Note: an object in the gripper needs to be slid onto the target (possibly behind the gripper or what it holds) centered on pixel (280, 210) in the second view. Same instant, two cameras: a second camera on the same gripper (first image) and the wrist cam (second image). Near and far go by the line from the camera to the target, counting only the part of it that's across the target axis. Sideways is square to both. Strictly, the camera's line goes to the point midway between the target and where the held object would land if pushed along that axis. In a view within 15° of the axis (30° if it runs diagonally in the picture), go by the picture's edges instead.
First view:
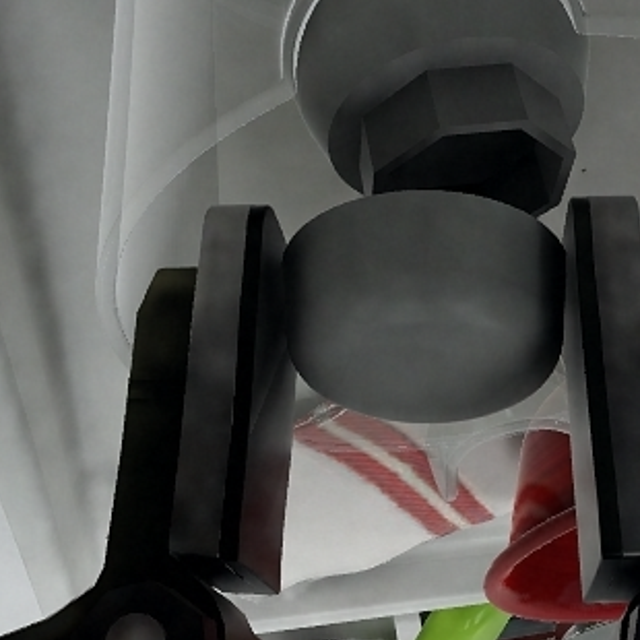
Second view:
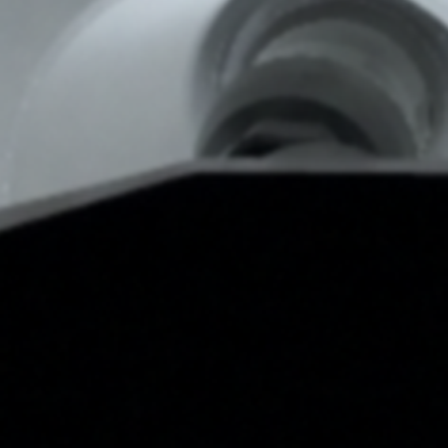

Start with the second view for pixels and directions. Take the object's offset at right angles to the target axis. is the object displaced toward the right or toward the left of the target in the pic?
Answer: toward the right
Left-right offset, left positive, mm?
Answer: -7 mm
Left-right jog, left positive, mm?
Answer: 7 mm
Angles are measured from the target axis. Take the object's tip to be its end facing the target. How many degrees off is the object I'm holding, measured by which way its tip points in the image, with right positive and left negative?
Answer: -10°
